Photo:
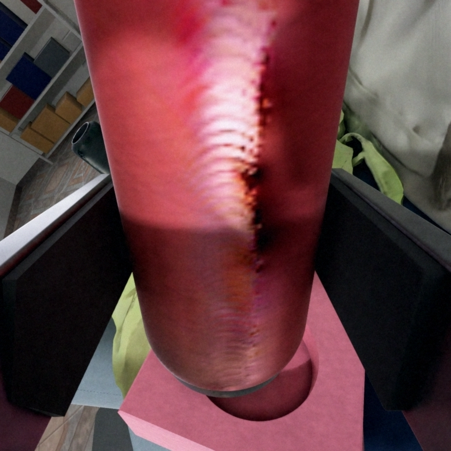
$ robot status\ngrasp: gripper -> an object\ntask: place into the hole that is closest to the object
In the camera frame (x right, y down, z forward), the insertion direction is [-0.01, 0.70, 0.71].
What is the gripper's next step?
Tilt the object's rear end 2° right and 5° to the near side, pivoting on its leading end. Shift the object 12.9 mm right and 5.0 mm to the far side. Then push it straight in.
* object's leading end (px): (225, 328)
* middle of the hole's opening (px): (254, 348)
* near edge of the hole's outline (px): (249, 420)
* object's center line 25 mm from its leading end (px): (224, 286)
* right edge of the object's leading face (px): (292, 335)
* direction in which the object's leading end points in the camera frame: [0.01, 0.77, 0.64]
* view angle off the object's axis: 32°
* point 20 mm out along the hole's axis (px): (258, 327)
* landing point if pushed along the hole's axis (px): (224, 355)
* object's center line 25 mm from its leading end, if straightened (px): (226, 292)
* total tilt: 6°
